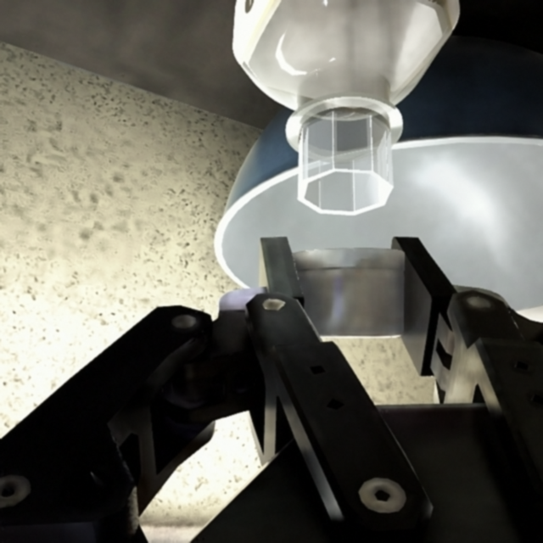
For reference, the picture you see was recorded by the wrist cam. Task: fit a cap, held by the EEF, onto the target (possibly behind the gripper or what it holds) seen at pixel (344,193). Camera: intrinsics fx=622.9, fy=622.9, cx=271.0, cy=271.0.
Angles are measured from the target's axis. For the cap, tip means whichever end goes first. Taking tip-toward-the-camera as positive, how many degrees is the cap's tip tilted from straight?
17 degrees

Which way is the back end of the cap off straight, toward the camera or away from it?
Away from the camera, by 17°.
